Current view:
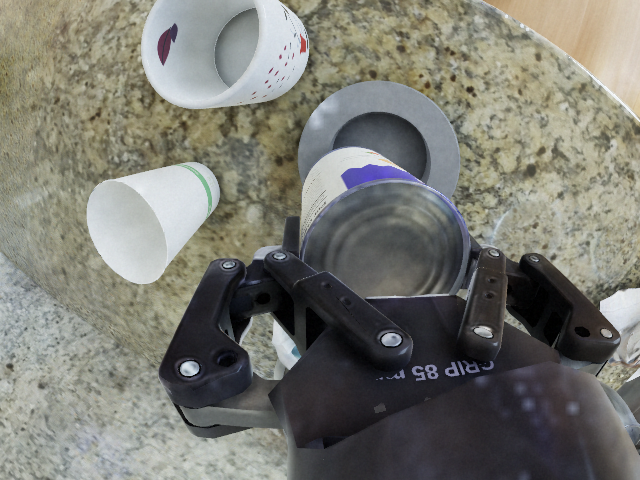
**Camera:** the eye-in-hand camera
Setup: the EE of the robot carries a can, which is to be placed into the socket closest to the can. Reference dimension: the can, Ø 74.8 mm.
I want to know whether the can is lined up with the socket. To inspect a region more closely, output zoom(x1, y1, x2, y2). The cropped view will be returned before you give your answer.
zoom(180, 0, 500, 320)
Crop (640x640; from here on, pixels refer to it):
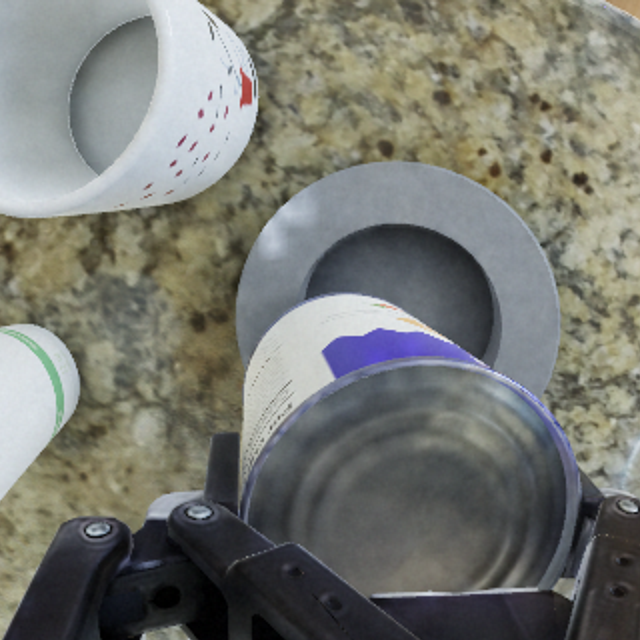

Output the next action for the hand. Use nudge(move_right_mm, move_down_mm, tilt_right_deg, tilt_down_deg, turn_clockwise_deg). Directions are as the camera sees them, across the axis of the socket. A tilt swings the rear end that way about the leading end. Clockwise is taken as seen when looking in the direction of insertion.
nudge(17.4, -21.9, -13, 3, 0)
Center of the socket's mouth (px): (397, 328)
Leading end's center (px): (345, 394)
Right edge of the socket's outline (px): (501, 336)
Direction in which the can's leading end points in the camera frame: [-0.04, -0.39, 0.92]

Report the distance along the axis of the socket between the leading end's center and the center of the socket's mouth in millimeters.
Hard to tell from nearly end-on: about 2 to 27 mm. A side view would help.
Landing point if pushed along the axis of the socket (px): (349, 379)
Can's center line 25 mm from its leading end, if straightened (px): (338, 417)
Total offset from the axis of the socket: 28.0 mm
